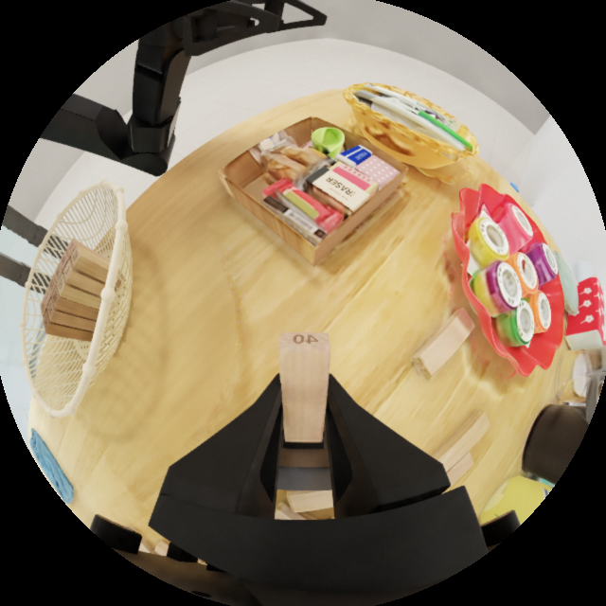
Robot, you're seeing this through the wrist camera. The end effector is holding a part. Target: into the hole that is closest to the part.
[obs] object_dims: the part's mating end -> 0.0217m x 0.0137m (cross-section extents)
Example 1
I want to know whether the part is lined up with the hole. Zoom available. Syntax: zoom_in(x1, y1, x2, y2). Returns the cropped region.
zoom_in(250, 300, 430, 480)
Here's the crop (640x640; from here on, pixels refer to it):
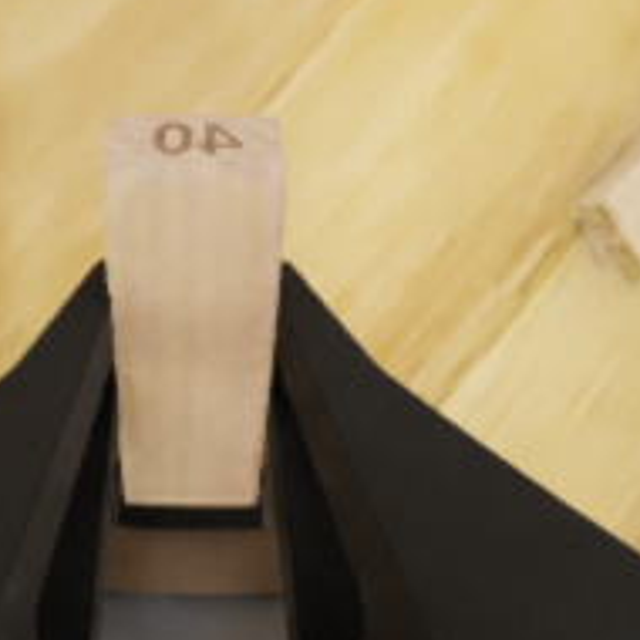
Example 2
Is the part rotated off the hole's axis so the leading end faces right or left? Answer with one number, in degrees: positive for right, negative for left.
0
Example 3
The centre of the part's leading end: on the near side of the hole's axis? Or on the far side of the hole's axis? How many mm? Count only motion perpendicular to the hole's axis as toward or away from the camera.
far side, 0.1 mm
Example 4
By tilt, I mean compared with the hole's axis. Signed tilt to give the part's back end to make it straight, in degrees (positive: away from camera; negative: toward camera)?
+8°
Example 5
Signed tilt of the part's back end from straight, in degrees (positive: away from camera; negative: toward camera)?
-8°
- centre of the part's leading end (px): (191, 477)
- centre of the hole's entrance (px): (190, 491)
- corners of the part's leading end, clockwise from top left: (130, 446), (253, 447), (256, 507), (124, 505)
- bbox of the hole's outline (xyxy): [108, 455, 270, 529]
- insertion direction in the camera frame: [0.00, 0.98, 0.18]
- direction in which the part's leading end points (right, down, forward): [-0.01, 0.95, 0.31]
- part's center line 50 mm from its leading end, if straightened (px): (192, 221)
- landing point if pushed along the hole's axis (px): (191, 491)
